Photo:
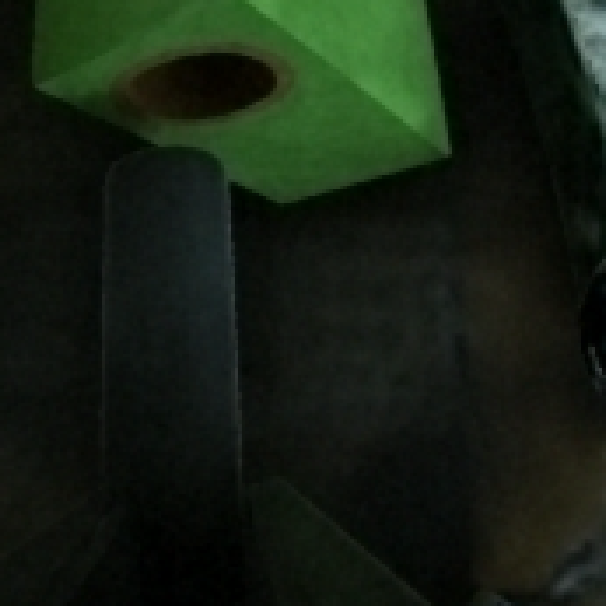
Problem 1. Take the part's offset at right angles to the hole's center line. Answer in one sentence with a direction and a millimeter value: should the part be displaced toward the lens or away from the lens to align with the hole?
It should be displaced 3.0 mm toward the lens.

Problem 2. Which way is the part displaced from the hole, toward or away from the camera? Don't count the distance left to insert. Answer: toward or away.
away

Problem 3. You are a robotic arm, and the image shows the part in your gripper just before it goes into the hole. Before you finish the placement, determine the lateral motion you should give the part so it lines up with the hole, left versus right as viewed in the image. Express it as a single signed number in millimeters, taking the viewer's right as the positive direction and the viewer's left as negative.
+3.5 mm
